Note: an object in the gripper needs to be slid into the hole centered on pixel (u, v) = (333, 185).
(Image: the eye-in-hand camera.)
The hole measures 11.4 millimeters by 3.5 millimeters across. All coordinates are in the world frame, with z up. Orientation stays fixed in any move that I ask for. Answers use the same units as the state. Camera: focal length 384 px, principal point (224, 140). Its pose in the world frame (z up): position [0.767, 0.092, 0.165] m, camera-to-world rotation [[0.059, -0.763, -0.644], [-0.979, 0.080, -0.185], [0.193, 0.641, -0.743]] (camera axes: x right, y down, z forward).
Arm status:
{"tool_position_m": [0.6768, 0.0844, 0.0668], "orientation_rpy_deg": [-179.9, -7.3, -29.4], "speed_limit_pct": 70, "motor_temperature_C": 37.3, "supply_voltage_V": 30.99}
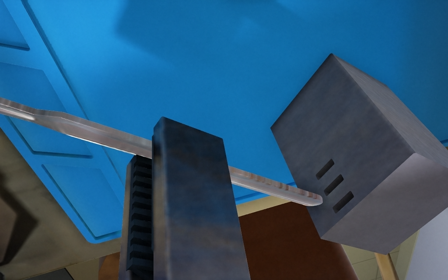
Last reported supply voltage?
30.99 V
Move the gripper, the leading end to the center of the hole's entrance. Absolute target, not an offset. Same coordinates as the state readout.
[0.6829, 0.0776, 0.0630]
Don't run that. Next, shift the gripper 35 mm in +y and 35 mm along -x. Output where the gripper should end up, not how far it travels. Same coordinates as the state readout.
[0.6418, 0.1194, 0.0668]
